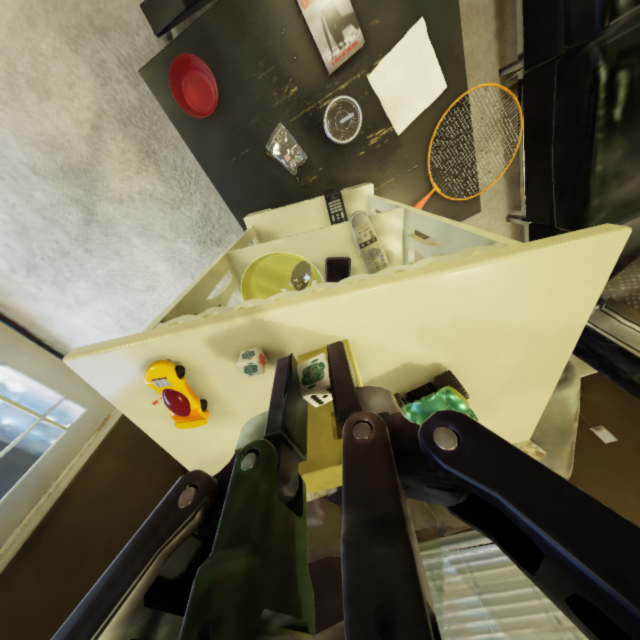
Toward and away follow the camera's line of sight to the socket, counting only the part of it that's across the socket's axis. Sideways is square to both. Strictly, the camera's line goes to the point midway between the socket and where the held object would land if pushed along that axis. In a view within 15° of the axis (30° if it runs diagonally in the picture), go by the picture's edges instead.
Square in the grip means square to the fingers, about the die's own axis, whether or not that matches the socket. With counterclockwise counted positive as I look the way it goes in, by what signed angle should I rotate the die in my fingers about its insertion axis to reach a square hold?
-9°
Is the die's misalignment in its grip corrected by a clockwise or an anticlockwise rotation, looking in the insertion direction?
Clockwise
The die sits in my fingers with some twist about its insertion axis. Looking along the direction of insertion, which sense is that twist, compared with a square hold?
Counterclockwise
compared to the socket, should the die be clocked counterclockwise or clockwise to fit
clockwise
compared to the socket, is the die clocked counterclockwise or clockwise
counterclockwise
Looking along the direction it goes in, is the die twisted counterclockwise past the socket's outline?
Yes.
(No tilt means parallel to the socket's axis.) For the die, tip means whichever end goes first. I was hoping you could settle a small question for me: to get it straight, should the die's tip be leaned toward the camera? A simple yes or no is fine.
Yes
